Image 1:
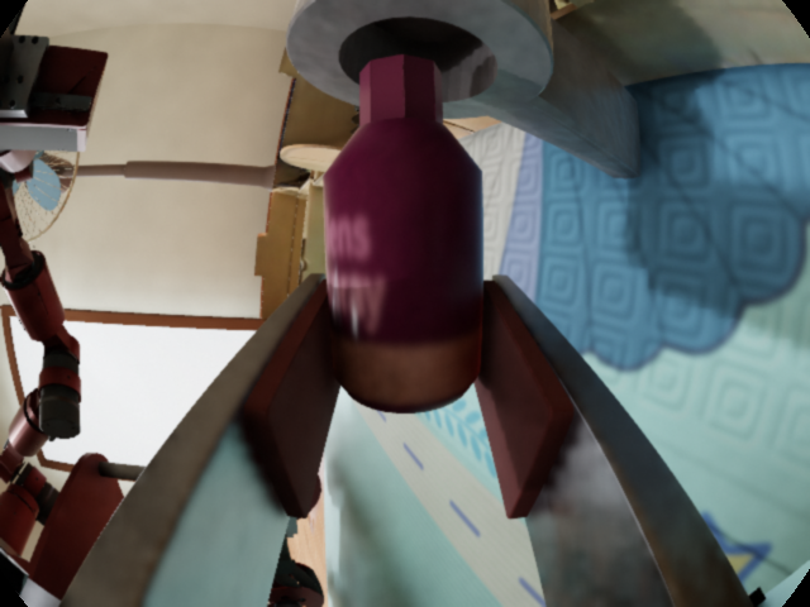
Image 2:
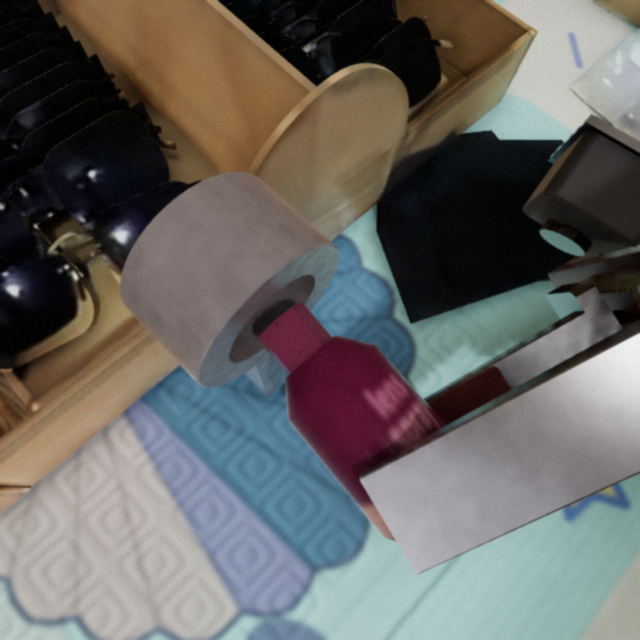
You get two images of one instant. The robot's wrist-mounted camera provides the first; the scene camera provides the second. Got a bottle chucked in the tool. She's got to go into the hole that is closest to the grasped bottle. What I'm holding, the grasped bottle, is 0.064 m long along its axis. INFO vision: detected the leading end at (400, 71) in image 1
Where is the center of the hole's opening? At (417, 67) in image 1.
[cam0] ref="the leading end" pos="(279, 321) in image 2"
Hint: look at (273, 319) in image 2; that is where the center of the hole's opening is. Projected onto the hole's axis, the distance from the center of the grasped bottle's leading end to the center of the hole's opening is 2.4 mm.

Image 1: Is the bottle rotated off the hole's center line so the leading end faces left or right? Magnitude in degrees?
left, 8°
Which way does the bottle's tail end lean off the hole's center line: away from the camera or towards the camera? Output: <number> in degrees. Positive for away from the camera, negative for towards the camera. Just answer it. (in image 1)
7
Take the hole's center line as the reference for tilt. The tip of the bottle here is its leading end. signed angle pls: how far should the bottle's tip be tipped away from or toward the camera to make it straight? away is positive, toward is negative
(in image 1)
+7°
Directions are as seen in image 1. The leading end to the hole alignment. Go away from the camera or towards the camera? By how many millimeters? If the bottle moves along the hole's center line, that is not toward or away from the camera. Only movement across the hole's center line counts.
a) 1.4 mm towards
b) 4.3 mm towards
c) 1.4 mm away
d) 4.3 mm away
c
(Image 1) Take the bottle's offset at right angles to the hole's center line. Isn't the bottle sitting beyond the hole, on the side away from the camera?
No
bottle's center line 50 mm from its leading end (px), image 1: (406, 317)
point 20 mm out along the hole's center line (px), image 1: (406, 154)
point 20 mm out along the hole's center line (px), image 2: (324, 368)
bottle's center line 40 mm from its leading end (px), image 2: (375, 433)
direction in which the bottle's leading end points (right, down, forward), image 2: [-0.65, -0.76, 0.07]
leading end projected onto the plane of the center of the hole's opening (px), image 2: (273, 315)
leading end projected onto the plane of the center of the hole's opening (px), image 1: (402, 62)
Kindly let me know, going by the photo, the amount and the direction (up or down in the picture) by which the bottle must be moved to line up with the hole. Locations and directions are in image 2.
Down, 0.9 mm
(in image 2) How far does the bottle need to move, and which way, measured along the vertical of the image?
0.9 mm toward the bottom
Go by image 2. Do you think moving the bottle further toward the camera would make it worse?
Yes
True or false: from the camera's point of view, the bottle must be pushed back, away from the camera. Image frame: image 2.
True
